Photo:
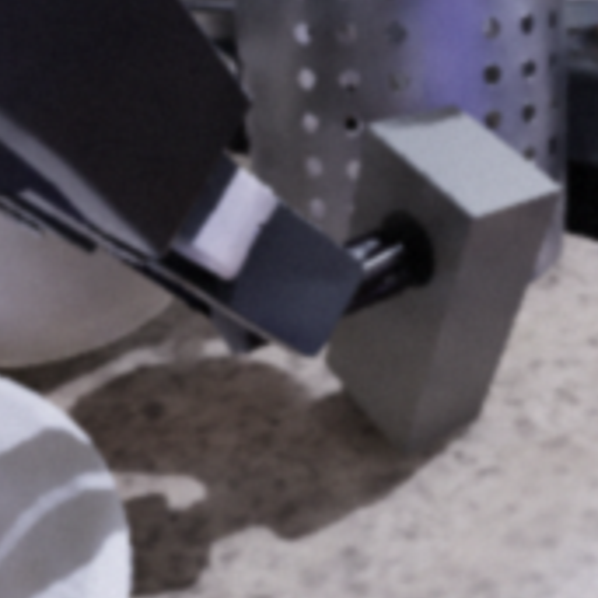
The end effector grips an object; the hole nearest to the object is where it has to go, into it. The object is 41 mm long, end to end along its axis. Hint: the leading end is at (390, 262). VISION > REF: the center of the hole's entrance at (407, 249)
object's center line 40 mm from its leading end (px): (229, 318)
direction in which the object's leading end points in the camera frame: [0.84, -0.32, 0.44]
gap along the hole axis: 4 mm
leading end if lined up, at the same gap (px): (391, 254)
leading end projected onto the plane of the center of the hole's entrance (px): (405, 257)
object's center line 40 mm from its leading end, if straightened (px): (229, 318)

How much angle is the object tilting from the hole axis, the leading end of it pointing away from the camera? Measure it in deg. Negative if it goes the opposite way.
0

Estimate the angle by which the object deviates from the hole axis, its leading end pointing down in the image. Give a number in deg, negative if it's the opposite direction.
0
